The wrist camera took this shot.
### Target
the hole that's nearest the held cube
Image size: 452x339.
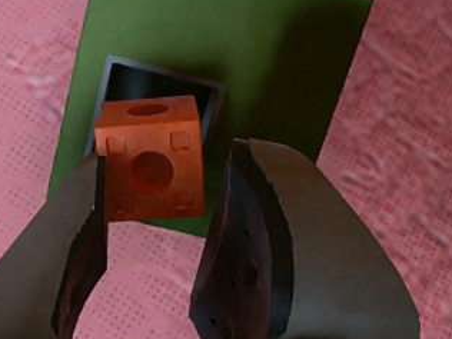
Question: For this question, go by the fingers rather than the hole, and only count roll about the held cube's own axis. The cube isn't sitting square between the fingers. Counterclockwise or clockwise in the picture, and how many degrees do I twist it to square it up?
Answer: Clockwise, 8°
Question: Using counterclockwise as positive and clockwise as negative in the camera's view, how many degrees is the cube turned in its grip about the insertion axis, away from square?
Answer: +8°
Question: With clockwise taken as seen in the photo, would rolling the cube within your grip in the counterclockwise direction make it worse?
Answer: Yes
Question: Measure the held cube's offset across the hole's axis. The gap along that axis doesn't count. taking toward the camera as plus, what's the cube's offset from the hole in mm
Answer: -3.1 mm
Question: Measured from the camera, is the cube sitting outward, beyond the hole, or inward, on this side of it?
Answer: Outward
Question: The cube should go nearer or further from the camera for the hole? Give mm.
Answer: Nearer, 3.1 mm.
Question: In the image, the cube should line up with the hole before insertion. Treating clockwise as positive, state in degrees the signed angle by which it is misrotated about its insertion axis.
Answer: -19°
